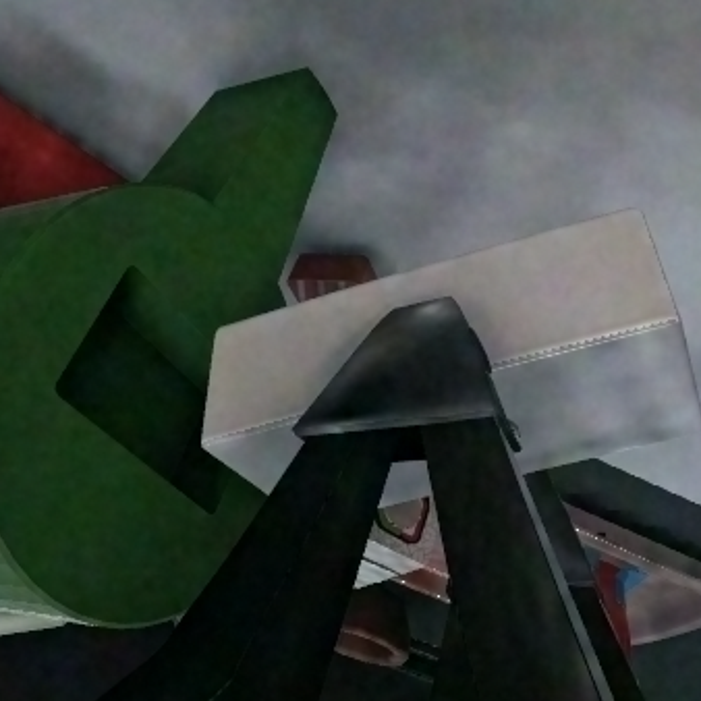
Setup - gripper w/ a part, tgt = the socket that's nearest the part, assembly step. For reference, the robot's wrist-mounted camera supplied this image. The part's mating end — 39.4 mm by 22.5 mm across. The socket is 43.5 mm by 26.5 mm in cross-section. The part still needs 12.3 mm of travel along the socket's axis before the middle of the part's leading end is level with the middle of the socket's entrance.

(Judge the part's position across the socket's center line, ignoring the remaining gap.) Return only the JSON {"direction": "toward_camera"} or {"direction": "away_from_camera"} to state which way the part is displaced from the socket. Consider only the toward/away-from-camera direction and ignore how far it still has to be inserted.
{"direction": "away_from_camera"}

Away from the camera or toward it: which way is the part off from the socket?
away

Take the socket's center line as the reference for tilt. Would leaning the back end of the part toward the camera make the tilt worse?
No

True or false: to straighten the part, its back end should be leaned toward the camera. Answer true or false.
true

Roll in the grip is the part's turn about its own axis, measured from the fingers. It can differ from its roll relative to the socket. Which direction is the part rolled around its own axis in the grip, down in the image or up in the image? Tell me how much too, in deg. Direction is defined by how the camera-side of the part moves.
6 deg down

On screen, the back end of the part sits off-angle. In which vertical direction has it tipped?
Up

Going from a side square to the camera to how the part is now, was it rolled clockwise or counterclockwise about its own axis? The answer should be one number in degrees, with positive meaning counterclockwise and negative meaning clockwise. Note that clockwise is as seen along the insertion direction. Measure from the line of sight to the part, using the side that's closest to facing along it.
-31

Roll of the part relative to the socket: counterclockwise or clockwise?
counterclockwise

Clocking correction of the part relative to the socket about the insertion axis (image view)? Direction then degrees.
CW 7 deg
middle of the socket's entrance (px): [173, 394]
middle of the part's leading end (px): [259, 432]
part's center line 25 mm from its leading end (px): [386, 399]
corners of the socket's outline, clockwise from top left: [130, 261], [263, 396], [213, 517], [51, 390]
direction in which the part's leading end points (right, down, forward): [-0.93, 0.28, 0.22]
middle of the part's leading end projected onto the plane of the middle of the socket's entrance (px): [208, 432]
